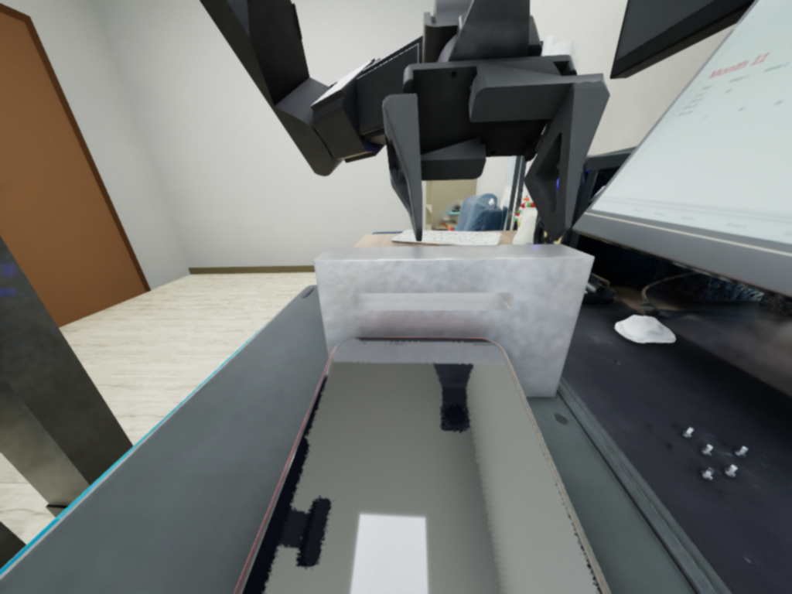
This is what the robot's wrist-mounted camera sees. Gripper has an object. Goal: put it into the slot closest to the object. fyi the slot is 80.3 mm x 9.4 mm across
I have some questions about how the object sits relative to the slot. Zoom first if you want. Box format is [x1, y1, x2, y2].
[280, 194, 680, 594]
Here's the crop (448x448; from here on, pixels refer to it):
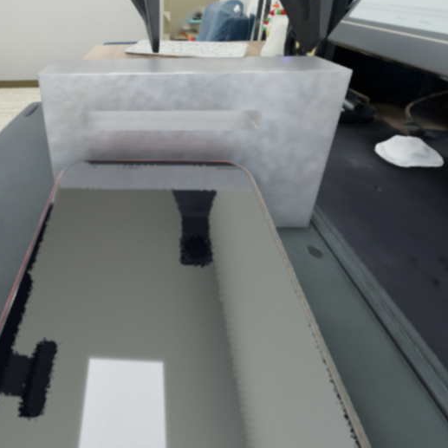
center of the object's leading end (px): (153, 164)
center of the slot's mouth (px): (169, 120)
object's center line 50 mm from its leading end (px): (158, 279)
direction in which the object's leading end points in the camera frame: [0.04, -0.51, 0.86]
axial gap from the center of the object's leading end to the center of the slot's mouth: 8.9 mm
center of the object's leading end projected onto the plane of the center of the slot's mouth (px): (152, 153)
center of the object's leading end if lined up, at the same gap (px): (170, 129)
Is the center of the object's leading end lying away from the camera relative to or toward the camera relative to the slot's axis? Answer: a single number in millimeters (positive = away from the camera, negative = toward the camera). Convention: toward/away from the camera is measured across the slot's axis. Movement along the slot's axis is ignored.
16.0
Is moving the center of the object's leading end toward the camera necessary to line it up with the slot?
yes
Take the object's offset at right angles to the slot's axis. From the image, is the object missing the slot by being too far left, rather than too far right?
Yes
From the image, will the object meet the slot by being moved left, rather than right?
No
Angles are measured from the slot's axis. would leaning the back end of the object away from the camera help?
no
